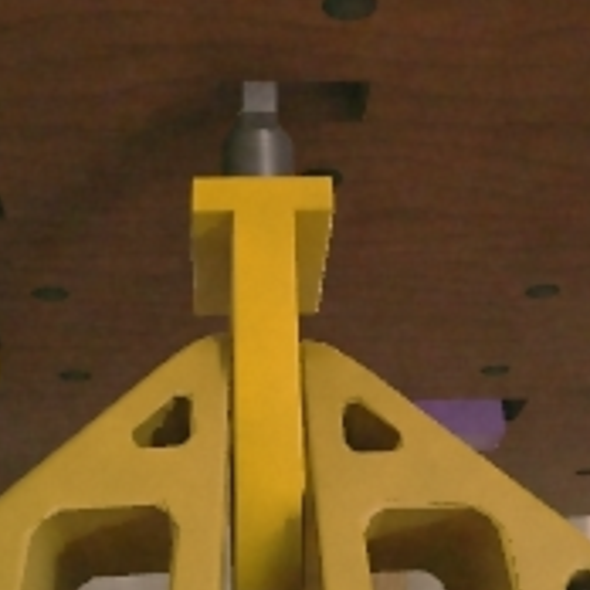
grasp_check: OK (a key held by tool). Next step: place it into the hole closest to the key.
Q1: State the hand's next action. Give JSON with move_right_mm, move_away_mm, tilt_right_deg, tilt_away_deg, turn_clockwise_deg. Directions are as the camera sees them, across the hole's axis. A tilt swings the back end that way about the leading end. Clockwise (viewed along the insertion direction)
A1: {"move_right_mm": 4.3, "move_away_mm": 3.3, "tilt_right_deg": -1, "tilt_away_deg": 4, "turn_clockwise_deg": 0}
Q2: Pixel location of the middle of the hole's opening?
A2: (292, 100)
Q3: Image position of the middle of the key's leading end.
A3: (256, 120)
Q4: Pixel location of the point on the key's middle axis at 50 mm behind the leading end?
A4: (265, 578)
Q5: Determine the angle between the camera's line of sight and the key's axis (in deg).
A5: 56.0°
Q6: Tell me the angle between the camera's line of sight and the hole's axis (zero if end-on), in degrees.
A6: 58.8°
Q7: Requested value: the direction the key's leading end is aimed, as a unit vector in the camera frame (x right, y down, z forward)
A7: [-0.07, -0.80, 0.60]
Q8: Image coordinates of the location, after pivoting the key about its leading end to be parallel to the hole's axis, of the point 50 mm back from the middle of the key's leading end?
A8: (256, 586)
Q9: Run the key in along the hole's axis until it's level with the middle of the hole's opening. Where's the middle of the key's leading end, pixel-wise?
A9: (256, 86)
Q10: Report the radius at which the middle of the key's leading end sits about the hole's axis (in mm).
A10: 5.4 mm
